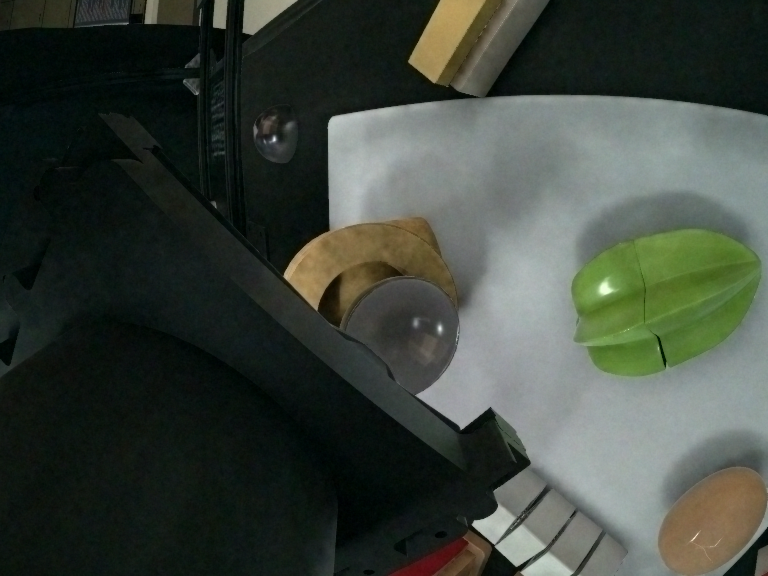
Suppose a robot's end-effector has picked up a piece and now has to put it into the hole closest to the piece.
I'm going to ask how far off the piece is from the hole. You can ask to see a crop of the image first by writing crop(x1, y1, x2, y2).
crop(270, 160, 500, 390)
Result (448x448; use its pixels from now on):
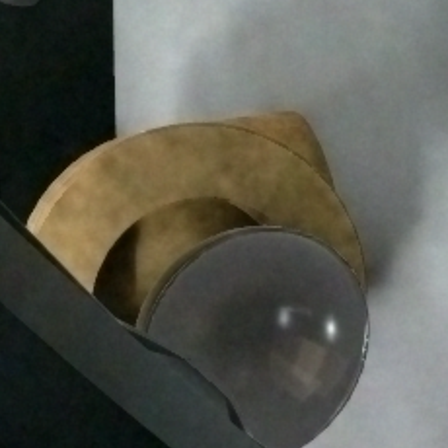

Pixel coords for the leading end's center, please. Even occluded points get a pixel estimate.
(214, 317)

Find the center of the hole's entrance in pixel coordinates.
(204, 308)

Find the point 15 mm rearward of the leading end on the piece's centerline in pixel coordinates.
(240, 336)

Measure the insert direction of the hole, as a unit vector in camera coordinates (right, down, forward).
[-0.30, -0.11, 0.95]

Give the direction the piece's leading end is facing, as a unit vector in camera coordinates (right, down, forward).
[-0.38, -0.20, 0.90]

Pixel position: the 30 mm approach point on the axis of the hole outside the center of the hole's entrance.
(247, 338)

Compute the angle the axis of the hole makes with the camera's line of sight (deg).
20

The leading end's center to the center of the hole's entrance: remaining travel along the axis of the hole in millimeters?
0.6 mm

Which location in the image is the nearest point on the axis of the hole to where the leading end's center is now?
(205, 309)

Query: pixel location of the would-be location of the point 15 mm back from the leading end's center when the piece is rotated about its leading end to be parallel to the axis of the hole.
(234, 331)

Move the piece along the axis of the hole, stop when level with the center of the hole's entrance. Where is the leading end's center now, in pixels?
(213, 316)

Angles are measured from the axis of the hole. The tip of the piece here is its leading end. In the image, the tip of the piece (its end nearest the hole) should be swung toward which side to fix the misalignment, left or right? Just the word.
right

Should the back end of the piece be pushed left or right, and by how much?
Left, 5°

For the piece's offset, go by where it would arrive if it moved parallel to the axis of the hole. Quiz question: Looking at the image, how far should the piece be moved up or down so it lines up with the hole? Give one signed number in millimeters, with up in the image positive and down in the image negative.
+2.0 mm

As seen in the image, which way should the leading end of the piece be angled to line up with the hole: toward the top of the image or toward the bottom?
bottom

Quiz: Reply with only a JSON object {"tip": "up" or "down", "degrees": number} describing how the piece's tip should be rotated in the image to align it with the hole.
{"tip": "down", "degrees": 5}

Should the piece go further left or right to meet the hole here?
left
